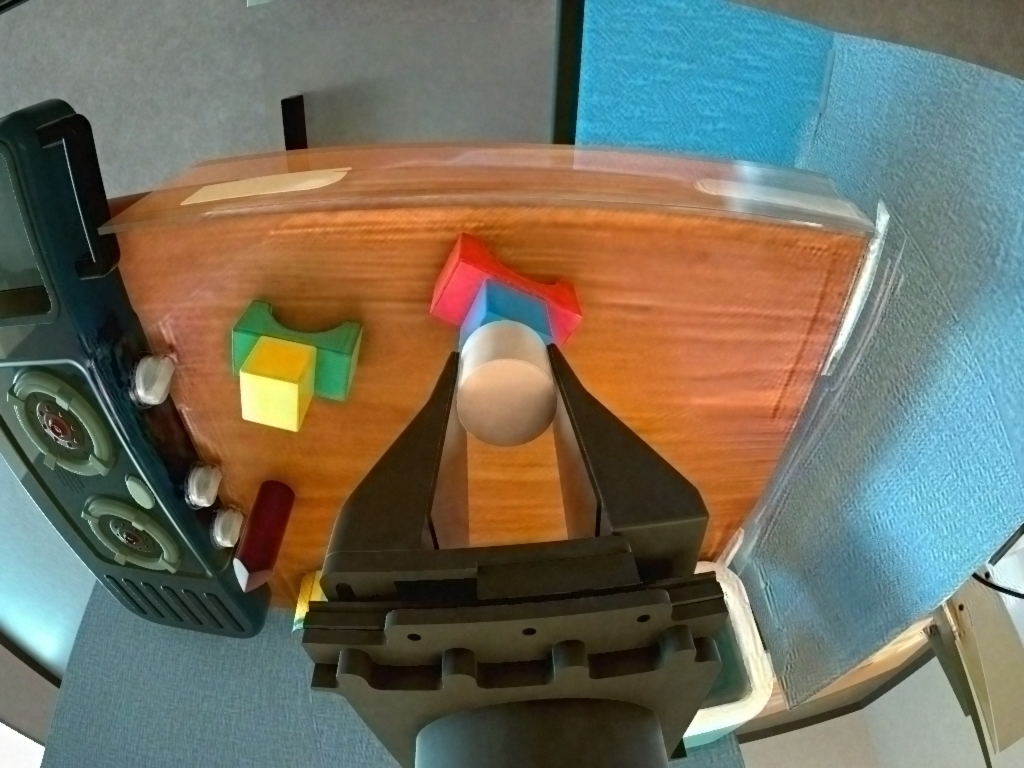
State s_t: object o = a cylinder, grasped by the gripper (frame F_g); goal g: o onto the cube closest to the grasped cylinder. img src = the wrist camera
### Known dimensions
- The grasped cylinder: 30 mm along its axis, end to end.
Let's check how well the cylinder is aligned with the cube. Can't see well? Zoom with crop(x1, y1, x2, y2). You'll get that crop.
crop(340, 160, 670, 490)
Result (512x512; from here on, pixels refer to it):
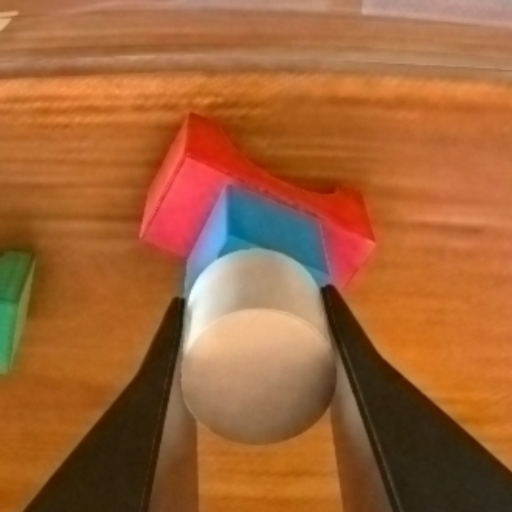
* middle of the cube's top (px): (255, 300)
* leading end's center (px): (255, 310)
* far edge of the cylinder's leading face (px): (257, 369)
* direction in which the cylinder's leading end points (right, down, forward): [-0.04, -0.46, 0.89]
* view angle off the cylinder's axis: 25.1°
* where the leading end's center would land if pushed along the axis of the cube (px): (252, 244)
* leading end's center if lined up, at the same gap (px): (258, 369)
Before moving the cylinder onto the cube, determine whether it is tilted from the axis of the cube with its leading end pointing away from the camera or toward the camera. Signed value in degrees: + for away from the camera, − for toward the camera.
10.2
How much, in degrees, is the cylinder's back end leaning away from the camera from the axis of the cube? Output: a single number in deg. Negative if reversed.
-10.2
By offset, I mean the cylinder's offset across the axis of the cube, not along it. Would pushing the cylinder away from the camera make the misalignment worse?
No
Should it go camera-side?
No.
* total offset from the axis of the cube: 16.3 mm
